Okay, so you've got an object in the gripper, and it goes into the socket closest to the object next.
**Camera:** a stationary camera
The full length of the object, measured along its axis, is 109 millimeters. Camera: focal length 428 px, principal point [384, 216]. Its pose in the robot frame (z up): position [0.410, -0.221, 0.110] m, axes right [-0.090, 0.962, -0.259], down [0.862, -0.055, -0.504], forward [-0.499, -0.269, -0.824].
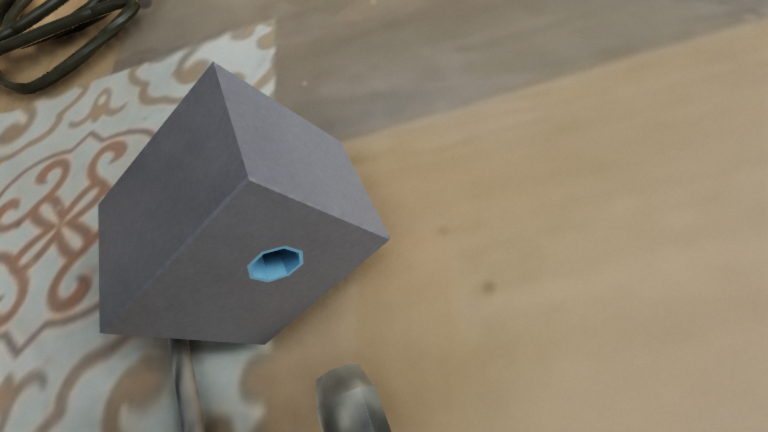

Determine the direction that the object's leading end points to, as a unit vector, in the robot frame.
[-0.89, -0.46, 0.04]

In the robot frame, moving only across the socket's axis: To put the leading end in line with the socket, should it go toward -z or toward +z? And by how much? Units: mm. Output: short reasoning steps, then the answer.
Move to the right ≈ -4.5 mm, along [-0.46, 0.84, -0.29]
Move away from the viewer ≈ 8.7 mm, along [0.14, -0.25, -0.96]
z: -4.5 × -0.29 + 8.7 × -0.96 = -7.0 mm
=> -z, 7.0 mm

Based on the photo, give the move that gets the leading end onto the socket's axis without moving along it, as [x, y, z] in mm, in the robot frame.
[3.3, -5.9, -7.0]

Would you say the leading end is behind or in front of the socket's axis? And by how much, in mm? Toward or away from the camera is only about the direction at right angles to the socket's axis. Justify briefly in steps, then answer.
Leading end at [337, 374], socket at [276, 264]
Gap along the axis ≈ 30.9 mm
Pushed straight in, it lands at [289, 235]
Its miss has a component of 23.5 px toward the viewer
Scale that way ≈ 2.7 px/mm
Offset = 23.5 / 2.7 = 8.7 mm
=> in front, 8.7 mm

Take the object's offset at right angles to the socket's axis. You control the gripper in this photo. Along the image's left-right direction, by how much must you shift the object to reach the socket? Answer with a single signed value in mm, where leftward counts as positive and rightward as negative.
+4.5 mm

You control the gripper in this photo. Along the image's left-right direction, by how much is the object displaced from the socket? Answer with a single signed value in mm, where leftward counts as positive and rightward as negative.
-4.5 mm
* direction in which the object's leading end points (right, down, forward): [-0.38, -0.76, 0.53]
